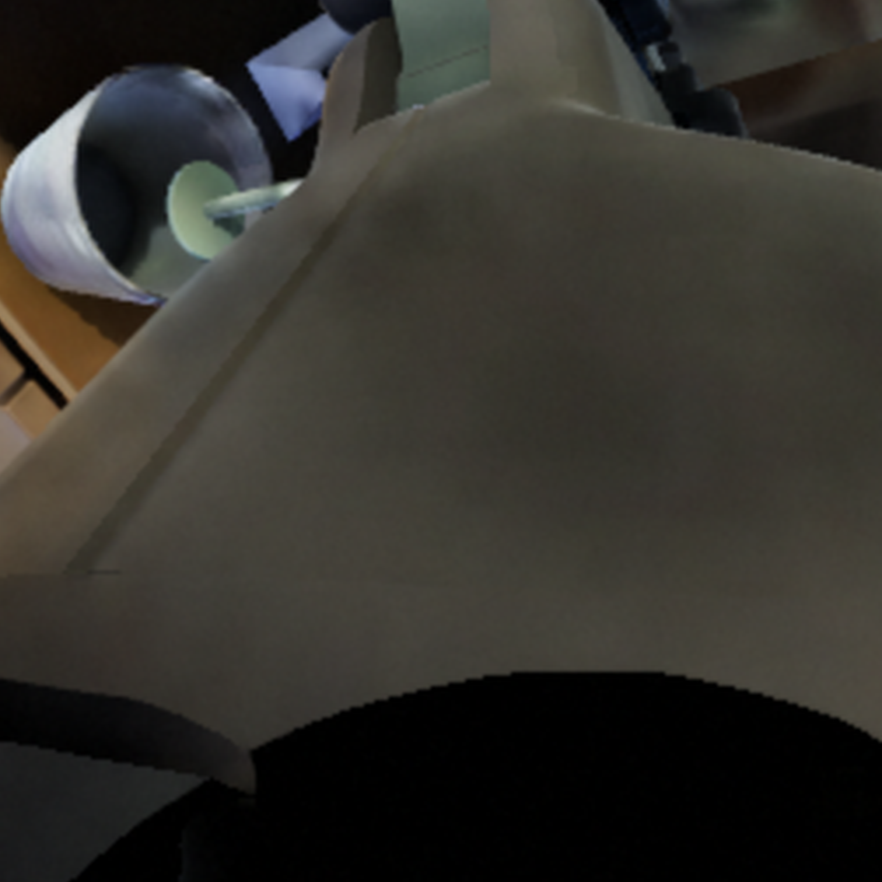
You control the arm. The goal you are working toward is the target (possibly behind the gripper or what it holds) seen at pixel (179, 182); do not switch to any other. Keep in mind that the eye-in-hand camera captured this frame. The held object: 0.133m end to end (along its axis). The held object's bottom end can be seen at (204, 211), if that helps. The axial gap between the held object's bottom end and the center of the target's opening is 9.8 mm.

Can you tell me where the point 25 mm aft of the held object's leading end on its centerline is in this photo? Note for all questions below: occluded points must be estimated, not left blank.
(271, 196)

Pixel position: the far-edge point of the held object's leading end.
(238, 201)

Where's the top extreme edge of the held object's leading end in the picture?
(191, 163)

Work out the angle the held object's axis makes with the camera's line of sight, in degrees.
42°

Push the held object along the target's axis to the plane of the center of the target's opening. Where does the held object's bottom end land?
(184, 216)

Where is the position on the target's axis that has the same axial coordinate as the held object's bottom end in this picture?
(199, 176)

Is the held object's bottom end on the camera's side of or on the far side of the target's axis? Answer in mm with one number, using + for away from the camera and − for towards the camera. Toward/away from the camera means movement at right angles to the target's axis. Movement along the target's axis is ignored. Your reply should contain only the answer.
-1.6

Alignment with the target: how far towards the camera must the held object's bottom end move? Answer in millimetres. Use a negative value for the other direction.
-1.6

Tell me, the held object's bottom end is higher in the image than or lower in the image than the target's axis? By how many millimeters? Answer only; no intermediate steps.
Lower, 9.2 mm

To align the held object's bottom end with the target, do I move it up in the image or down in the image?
Up

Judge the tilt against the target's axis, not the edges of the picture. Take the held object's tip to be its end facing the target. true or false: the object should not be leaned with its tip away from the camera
false

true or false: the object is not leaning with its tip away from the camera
true
